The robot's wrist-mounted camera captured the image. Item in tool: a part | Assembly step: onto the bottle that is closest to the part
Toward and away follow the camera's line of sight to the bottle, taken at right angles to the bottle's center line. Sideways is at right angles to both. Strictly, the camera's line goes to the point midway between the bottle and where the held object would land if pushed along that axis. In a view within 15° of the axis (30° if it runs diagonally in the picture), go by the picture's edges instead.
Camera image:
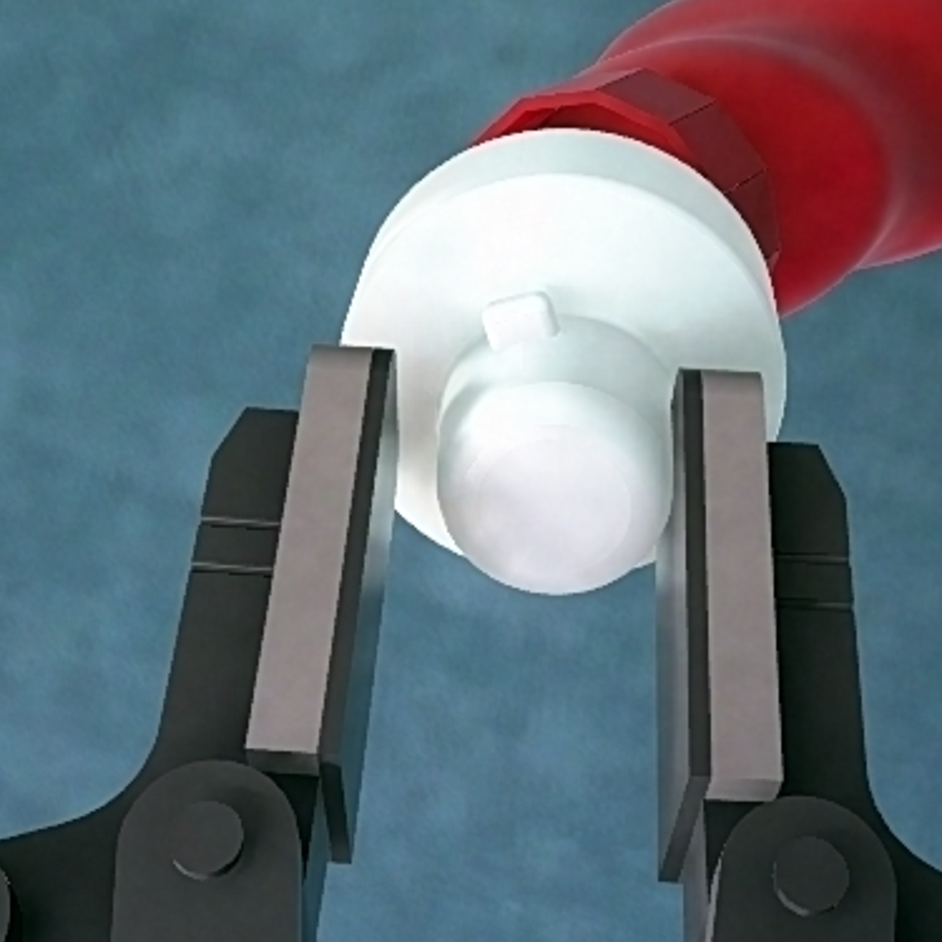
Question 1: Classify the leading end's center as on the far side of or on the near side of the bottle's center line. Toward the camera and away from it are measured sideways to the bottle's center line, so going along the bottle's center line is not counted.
near side

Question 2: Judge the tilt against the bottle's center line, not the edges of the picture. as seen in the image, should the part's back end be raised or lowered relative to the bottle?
it should be raised.

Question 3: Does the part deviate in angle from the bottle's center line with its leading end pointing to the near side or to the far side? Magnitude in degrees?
18.3° to the far side
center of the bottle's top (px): [585, 250]
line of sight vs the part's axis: 24.5°
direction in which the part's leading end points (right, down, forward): [0.03, -0.42, 0.91]
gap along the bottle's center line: 21 mm
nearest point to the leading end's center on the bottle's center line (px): [494, 305]
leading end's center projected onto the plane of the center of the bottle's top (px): [651, 268]
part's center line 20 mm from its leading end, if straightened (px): [465, 393]
